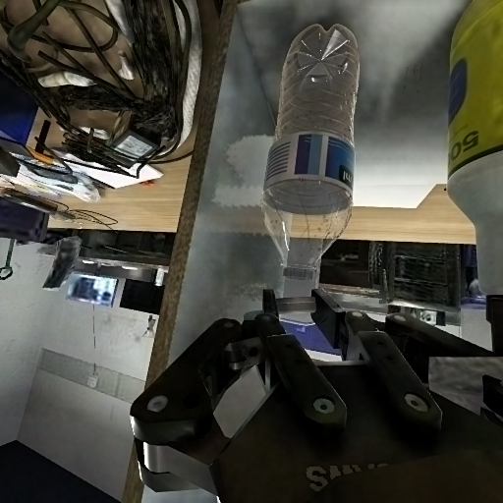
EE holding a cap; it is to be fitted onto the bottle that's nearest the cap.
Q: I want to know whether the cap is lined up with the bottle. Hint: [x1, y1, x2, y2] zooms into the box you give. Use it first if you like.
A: [250, 260, 350, 360]
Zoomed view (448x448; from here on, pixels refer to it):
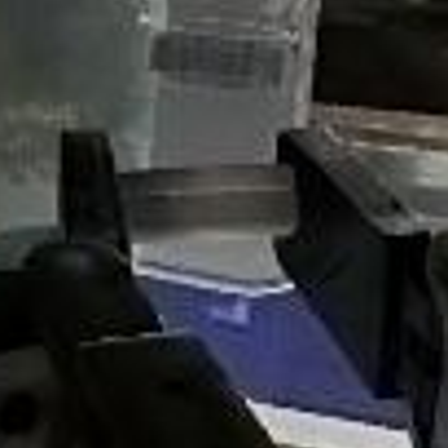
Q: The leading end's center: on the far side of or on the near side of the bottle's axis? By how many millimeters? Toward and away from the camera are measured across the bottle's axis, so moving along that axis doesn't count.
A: Hard to tell from this view: somewhere between 25.0 mm to the near side and 3.0 mm to the far side. I'd look again from closer, or from another side.
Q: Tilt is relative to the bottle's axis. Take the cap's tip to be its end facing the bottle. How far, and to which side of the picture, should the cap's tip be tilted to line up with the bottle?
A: 11° to the right
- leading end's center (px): (200,170)
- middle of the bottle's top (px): (212,81)
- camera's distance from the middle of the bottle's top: 18.0 cm
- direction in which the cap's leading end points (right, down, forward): [-0.05, -0.97, 0.23]
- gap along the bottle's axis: 14.2 mm
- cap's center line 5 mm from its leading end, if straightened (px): (196,205)
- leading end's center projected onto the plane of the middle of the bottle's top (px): (210,72)
